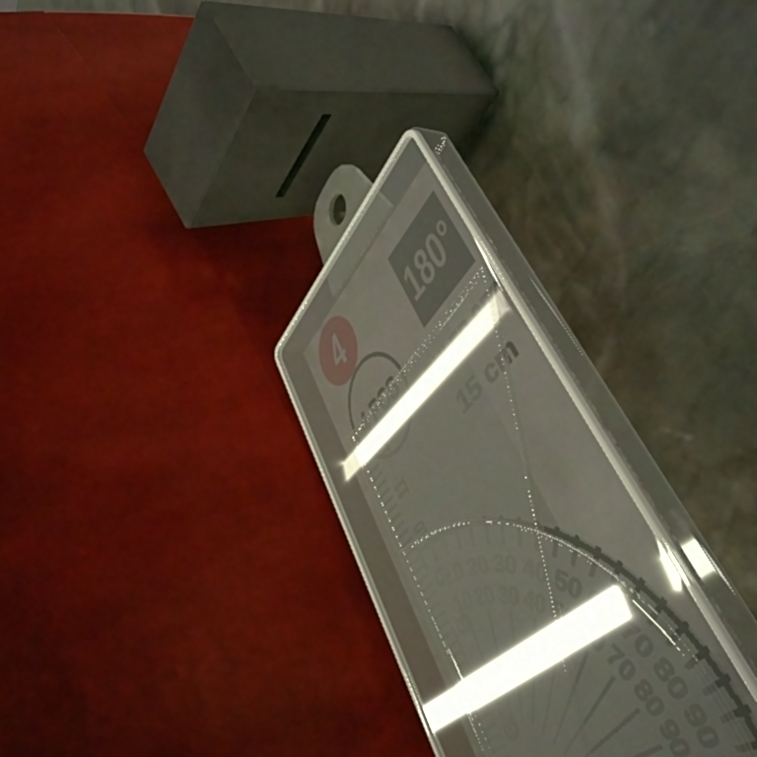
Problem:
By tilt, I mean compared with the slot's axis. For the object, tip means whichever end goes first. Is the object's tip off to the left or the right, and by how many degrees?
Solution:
The right, 4°
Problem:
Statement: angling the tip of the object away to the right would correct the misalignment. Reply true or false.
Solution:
false
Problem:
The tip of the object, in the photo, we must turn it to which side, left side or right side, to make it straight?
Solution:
left
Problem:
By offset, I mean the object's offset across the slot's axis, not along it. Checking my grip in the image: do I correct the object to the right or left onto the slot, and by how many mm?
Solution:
Left, 1.7 mm
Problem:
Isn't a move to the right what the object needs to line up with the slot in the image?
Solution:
No
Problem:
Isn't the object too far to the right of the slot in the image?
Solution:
Yes
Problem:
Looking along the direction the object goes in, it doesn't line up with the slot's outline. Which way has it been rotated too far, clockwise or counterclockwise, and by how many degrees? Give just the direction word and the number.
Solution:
clockwise 2
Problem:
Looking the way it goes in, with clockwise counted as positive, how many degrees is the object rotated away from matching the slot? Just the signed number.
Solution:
+2
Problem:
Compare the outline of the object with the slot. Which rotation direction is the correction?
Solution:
Counterclockwise
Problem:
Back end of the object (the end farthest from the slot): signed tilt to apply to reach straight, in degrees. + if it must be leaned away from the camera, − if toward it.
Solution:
12°
